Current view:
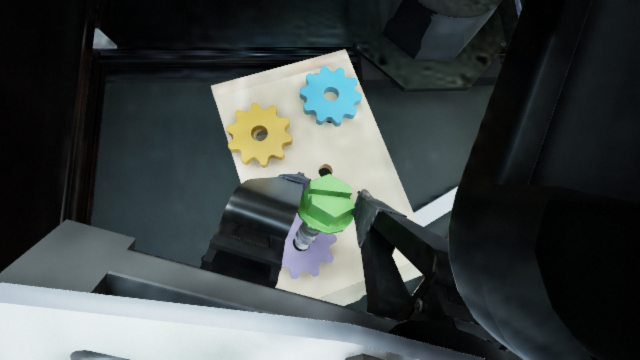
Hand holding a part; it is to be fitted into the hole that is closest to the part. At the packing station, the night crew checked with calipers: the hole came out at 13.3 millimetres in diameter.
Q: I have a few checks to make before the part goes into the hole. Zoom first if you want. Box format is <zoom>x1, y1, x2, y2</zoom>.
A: <zoom>240, 200, 340, 300</zoom>
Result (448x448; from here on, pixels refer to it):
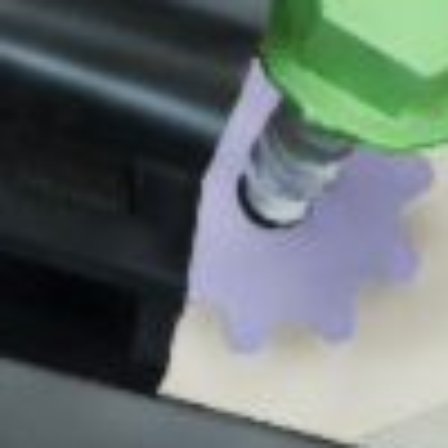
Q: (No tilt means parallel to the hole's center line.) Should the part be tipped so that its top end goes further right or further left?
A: left
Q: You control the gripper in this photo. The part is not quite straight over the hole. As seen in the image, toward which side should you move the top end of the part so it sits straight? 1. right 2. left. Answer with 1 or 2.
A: 2
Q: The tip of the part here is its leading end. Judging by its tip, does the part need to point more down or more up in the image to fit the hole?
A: up
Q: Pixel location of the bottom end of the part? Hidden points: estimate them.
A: (278, 188)
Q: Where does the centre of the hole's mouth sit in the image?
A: (276, 189)
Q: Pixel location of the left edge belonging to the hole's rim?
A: (236, 189)
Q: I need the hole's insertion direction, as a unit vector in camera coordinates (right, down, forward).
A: [-0.07, 0.22, 0.97]
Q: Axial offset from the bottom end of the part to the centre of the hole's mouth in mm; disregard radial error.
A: Can't tell exactly when looking along the axis: roughly 18 to 43 mm. A look from the side would help.
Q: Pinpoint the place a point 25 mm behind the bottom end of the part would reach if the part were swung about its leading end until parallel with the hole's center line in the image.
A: (281, 183)
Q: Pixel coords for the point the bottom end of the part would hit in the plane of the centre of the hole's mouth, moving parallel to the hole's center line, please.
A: (276, 192)
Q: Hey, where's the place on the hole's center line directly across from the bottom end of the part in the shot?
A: (278, 184)
